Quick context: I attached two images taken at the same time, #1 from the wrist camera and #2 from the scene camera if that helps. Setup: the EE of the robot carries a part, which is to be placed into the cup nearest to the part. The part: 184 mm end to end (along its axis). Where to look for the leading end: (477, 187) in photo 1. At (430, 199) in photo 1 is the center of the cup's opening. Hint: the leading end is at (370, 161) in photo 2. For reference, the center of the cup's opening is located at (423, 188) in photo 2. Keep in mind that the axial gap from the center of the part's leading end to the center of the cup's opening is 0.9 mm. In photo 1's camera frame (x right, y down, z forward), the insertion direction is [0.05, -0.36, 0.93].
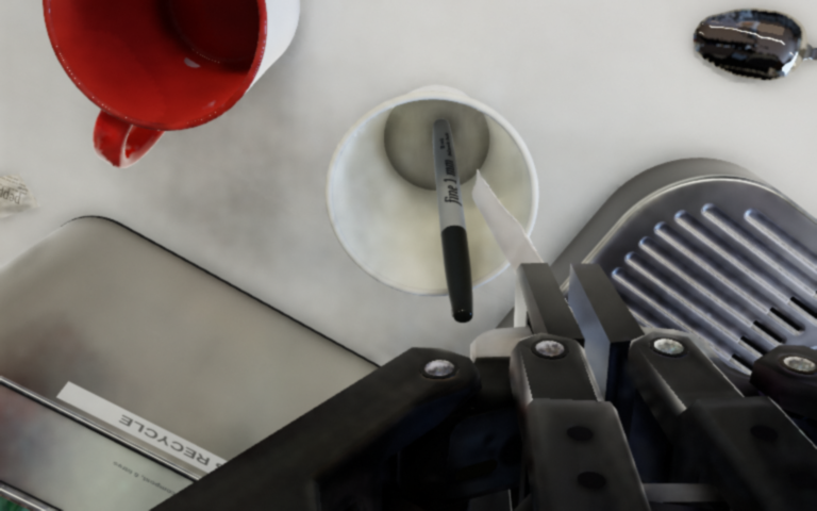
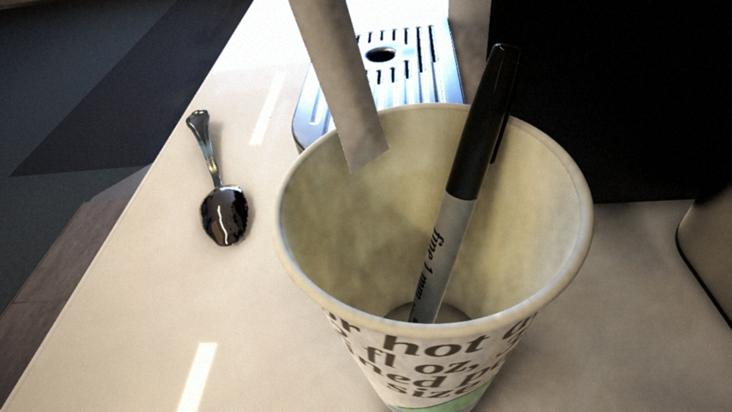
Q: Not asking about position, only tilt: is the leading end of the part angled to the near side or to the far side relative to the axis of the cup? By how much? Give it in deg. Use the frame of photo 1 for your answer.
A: Far side, 5.7°

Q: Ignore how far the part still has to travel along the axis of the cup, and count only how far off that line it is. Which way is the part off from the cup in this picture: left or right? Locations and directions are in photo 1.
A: right

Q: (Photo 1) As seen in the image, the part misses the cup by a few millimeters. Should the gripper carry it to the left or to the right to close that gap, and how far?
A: To the left, 19 mm

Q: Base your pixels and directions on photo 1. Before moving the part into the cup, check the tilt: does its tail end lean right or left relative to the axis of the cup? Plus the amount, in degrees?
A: Right, 4.0°

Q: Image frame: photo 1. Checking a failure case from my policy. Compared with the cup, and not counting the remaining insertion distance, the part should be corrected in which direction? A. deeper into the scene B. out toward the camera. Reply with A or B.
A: A

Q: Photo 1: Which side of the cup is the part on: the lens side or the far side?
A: the lens side
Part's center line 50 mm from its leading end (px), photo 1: (492, 212)
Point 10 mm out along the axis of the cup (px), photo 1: (430, 206)
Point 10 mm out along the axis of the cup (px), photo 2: (422, 161)
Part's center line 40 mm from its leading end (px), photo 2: (330, 36)
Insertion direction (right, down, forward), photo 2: [0.13, 0.69, 0.71]
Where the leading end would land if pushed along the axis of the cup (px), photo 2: (370, 163)
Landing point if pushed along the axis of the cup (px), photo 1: (477, 186)
